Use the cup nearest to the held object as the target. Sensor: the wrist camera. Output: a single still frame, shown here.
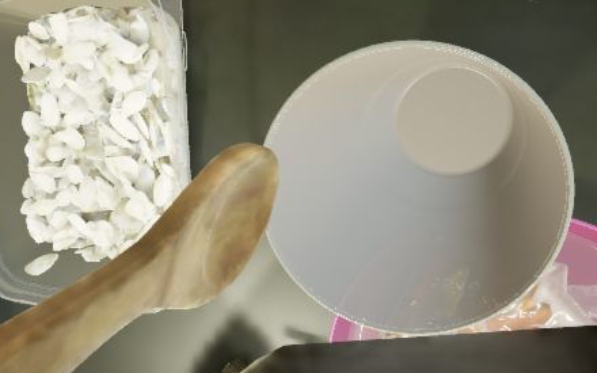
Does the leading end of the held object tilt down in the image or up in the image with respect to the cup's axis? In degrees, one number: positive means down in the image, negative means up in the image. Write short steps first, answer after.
Leading end at [265, 201]
50 mm back along its center line: [224, 235]
If it were straight, that would be at [214, 242]
The difference has a component of 8.4 px up in the image
At about 3.36 px/mm, that's 8.4 / 3.36 = 2.5 mm
Its tail end leans asin(2.5 / 50) = 3° that way, so its leading end points down in the image
So: 3
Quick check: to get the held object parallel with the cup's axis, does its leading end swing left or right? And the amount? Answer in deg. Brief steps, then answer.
Leading end at [265, 201]
50 mm back along its center line: [224, 235]
If it were straight, that would be at [214, 242]
The difference has a component of 10.0 px right
At about 3.34 px/mm, that's 10.0 / 3.34 = 3.0 mm
Its tail end leans asin(3.0 / 50) = 3° that way, so its leading end points left
So: 3° right
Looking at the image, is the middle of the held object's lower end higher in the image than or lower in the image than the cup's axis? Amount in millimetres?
4.8 mm lower
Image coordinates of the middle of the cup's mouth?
[402, 195]
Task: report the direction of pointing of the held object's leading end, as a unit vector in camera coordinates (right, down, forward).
[0.35, -0.26, 0.90]
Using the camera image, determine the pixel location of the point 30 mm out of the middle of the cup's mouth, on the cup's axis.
[388, 219]
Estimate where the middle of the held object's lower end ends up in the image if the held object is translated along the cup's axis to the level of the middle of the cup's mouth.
[272, 196]
